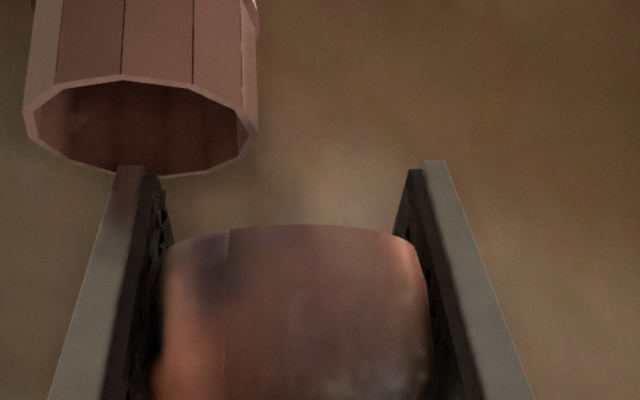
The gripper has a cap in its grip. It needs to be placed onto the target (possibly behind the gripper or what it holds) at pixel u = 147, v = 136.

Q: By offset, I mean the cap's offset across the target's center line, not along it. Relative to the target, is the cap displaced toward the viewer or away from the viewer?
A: Away from the viewer

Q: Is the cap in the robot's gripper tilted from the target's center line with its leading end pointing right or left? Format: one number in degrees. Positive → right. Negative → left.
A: 1
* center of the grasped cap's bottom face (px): (289, 262)
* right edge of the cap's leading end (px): (411, 262)
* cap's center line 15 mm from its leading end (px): (291, 364)
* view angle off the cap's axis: 76 deg
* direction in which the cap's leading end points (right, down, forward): [-0.04, -0.94, 0.34]
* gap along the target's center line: 20 mm
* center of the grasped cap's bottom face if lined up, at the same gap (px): (141, 264)
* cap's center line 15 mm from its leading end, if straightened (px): (294, 364)
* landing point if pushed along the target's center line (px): (283, 142)
